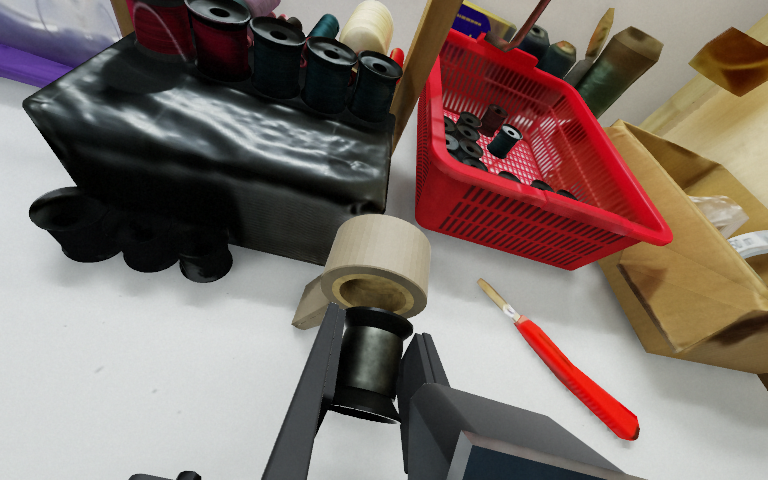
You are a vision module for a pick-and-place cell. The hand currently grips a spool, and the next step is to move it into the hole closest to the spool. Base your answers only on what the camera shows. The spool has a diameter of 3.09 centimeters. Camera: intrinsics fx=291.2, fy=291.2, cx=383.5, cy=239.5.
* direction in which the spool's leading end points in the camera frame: [0.19, -0.79, 0.59]
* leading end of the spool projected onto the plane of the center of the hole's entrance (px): (382, 293)
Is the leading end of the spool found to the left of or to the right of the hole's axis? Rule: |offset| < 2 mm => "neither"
right
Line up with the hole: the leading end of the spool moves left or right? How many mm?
left, 4.3 mm
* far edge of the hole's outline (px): (369, 311)
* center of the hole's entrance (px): (372, 297)
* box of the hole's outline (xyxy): [339, 278, 406, 312]
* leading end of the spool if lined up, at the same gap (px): (366, 325)
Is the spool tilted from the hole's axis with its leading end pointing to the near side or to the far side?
near side
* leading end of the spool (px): (377, 322)
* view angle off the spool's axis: 70°
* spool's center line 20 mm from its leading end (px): (366, 372)
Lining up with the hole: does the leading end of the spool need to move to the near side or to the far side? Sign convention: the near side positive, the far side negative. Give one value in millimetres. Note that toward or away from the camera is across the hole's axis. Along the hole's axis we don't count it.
-5.4
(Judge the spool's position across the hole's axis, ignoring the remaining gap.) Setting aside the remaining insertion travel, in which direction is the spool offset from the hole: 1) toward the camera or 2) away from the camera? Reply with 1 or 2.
1
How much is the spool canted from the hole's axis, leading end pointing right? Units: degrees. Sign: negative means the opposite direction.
1
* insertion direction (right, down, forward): [0.17, -0.77, 0.62]
